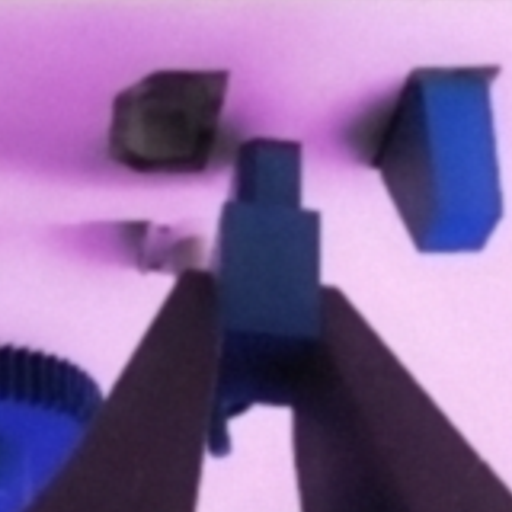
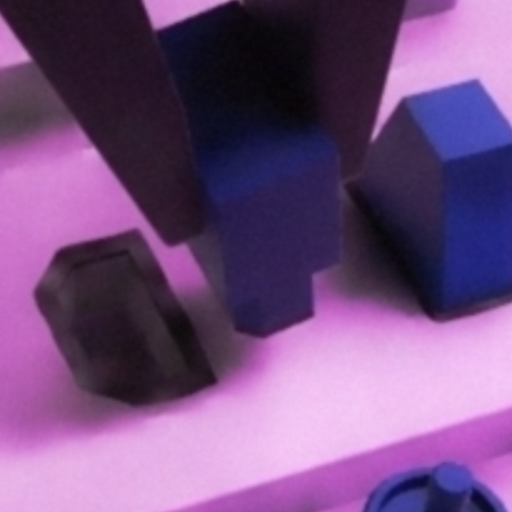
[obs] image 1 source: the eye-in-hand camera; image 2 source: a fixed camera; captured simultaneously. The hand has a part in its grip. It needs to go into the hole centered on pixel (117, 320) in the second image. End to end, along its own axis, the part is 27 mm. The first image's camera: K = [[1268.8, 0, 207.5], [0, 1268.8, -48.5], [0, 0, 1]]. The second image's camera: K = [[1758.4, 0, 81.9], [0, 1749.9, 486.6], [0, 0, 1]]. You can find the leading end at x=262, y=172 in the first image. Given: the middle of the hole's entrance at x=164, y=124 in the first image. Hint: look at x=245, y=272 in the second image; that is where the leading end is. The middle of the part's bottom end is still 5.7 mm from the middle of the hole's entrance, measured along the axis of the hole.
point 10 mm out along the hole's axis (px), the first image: x=171, y=191
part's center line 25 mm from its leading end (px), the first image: x=256, y=356
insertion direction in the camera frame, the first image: [-0.12, -0.74, 0.66]
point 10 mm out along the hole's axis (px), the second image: x=118, y=255
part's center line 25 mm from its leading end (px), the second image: x=228, y=109
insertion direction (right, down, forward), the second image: [0.00, 0.57, 0.82]
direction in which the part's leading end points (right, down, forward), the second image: [0.14, 0.48, 0.87]
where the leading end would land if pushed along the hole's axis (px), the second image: x=240, y=308
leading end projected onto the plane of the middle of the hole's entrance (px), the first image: x=256, y=135
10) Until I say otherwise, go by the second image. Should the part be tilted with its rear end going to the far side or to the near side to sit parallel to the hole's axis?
far side
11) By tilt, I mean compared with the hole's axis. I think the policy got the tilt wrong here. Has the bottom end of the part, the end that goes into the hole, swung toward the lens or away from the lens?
away
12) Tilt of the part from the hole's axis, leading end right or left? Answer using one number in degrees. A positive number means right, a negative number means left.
8
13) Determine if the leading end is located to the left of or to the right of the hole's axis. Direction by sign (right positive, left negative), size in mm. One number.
12.8
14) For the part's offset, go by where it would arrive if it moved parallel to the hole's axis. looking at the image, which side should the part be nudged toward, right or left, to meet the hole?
left
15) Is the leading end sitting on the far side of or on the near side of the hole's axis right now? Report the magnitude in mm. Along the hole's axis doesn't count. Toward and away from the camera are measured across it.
far side, 2.8 mm
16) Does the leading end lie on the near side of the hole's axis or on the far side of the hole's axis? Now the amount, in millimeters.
far side, 2.8 mm
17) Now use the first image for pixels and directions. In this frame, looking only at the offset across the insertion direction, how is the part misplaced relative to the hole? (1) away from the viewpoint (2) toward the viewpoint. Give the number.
1
